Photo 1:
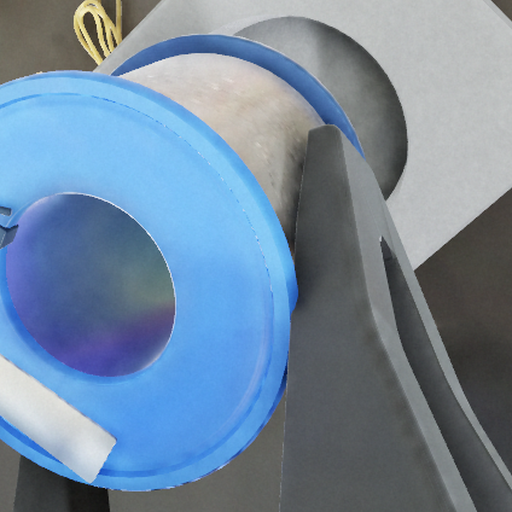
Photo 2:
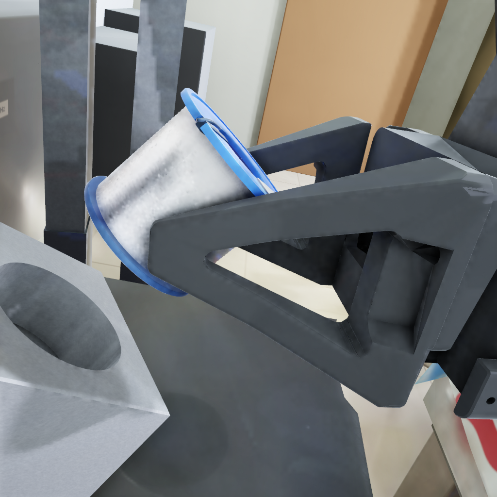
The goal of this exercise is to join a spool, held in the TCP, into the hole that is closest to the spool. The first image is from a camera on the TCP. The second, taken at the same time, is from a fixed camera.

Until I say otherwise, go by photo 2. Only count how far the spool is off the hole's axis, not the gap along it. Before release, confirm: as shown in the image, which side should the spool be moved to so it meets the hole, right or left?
Left
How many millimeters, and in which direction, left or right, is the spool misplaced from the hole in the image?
2 mm, right
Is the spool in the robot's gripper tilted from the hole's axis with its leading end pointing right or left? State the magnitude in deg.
6 deg left
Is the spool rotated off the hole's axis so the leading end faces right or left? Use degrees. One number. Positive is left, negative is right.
+6
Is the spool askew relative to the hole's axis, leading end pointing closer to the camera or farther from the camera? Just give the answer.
farther
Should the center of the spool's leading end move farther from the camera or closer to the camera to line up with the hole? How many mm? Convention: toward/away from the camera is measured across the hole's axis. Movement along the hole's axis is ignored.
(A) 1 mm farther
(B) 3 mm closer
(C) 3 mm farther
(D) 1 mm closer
C
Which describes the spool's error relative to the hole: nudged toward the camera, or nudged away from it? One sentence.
It's nudged toward the camera.
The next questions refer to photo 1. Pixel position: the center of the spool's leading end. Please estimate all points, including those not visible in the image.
(216, 188)
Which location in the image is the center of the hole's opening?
(274, 144)
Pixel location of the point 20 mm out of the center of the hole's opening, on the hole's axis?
(255, 158)
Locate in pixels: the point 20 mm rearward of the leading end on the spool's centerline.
(161, 230)
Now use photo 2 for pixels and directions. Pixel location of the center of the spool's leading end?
(142, 237)
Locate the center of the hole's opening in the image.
(62, 313)
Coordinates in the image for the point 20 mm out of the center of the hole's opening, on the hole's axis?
(102, 271)
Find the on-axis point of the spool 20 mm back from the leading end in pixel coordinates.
(188, 198)
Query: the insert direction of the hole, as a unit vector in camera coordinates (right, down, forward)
[-0.69, 0.72, 0.07]
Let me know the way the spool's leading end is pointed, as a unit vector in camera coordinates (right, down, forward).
[-0.77, 0.60, 0.21]
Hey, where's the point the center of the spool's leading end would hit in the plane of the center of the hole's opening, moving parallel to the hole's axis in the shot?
(64, 320)
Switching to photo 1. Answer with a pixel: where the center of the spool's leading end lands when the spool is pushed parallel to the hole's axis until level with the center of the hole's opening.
(259, 156)
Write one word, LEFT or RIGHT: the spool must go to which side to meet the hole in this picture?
RIGHT
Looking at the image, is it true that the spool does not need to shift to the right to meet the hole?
No
